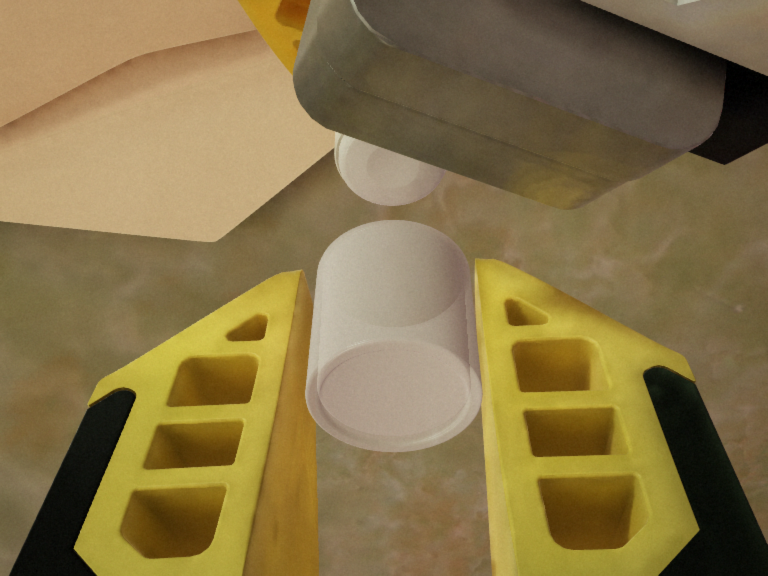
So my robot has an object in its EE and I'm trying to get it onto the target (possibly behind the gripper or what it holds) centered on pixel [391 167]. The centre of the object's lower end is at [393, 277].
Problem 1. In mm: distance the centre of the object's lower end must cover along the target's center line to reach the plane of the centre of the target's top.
29.2 mm

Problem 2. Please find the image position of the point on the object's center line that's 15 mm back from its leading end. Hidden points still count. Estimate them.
[393, 344]

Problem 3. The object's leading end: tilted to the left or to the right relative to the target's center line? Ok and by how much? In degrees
Left, 0.4°

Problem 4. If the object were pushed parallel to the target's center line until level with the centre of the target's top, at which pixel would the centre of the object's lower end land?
[394, 174]

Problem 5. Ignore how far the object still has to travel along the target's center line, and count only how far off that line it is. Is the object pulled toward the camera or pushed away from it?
pushed

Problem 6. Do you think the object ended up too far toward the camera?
No

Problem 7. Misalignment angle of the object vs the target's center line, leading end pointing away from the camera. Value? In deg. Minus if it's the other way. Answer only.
-0.8

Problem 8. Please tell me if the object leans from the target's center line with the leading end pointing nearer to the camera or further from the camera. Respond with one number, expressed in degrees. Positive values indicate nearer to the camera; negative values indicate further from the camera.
0.8

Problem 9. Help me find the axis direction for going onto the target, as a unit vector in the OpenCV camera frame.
[0.01, -0.68, 0.73]

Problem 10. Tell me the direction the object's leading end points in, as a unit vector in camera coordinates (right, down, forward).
[0.01, -0.69, 0.72]
